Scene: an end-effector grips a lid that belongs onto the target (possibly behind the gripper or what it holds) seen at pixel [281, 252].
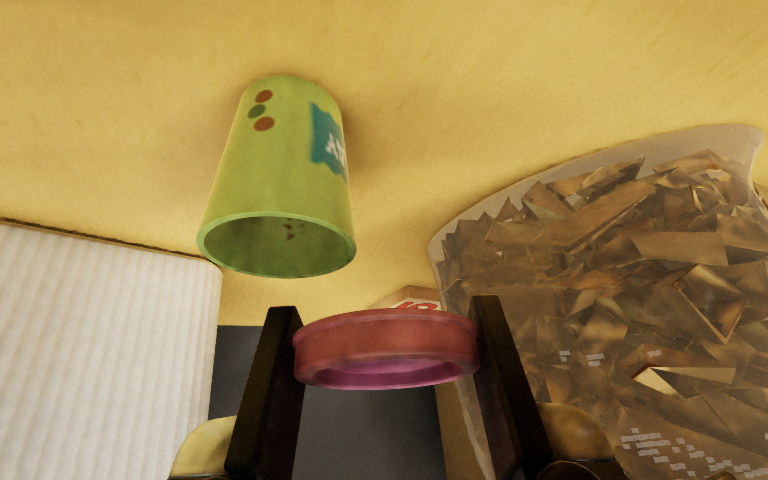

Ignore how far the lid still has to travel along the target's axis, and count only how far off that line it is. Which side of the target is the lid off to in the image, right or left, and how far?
Right, 29.6 mm

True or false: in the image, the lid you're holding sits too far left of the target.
False

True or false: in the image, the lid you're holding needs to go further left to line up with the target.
True

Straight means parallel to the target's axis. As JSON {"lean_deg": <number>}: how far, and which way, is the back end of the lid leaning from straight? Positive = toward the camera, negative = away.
{"lean_deg": 5}

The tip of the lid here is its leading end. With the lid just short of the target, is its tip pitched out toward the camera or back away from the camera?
Back away from the camera

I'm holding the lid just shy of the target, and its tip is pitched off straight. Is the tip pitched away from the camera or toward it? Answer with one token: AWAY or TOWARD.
AWAY
